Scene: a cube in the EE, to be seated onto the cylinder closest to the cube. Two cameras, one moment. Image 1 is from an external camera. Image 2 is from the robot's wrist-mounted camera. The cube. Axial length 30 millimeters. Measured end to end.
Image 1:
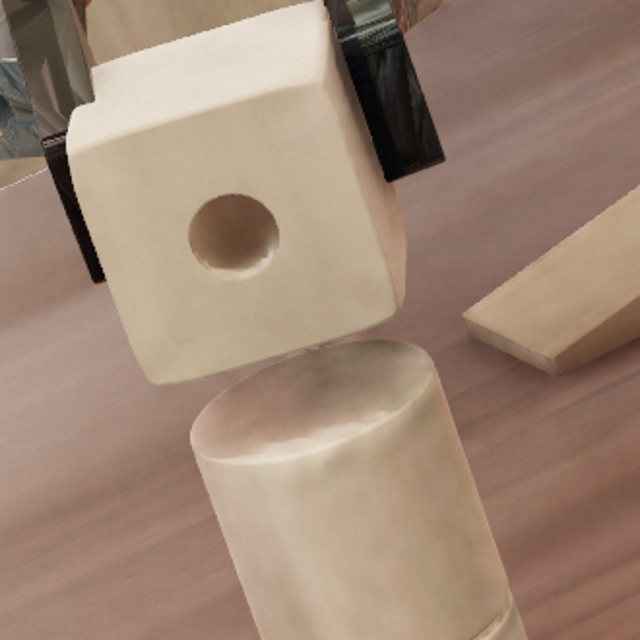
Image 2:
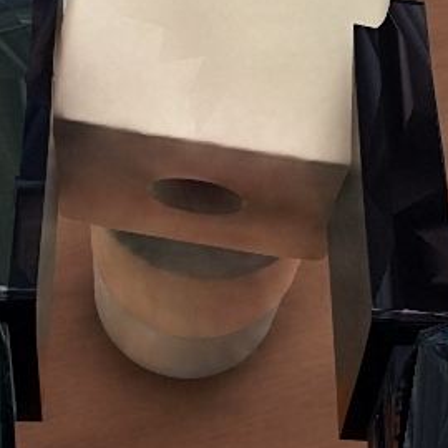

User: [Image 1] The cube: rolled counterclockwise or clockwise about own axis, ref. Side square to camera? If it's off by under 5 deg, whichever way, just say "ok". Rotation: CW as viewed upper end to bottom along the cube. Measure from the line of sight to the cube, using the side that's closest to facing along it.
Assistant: clockwise
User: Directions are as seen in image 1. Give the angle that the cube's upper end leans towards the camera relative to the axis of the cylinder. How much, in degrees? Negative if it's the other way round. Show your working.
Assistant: If it were straight, the cube would be seen about 69° from end-on
It's seen about 70° from end-on
Its upper end leans 70 - 69 = 1° away from the camera, so its bottom points towards the camera
Answer: -1
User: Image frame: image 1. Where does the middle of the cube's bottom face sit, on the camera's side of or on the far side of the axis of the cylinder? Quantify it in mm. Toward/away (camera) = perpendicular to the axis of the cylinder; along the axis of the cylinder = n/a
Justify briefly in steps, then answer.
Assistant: Image 1: bottom at (281, 312), cylinder at (310, 397)
Image 2: bottom at (210, 127), cylinder at (207, 160)
Let g be the gap along the axis, d the offset away from image 1's camera, and s the offset to the right in image 1
s ≈ 0.1 mm
In image 1 it looks 10.0 mm out along the axis: 0.93 g + 0.37 d = 10.0
In image 2 it looks 3.7 mm out along the axis: 0.37 g - 0.92 d - 0.1 s = 3.7
Solving: g = 10.7 mm, d = 0.3 mm
Answer: far side, 0.3 mm
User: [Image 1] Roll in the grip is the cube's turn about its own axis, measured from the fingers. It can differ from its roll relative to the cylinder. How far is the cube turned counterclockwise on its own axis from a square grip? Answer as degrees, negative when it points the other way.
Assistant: -8
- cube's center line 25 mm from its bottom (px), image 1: (210, 110)
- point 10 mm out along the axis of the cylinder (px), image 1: (282, 319)
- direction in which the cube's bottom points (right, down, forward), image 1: [0.32, 0.89, 0.34]
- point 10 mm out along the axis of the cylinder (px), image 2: (211, 127)
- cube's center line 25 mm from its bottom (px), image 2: (225, 29)
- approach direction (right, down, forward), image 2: [-0.03, 0.38, 0.93]
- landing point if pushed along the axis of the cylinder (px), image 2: (206, 162)
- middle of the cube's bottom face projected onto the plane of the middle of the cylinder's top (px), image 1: (310, 396)
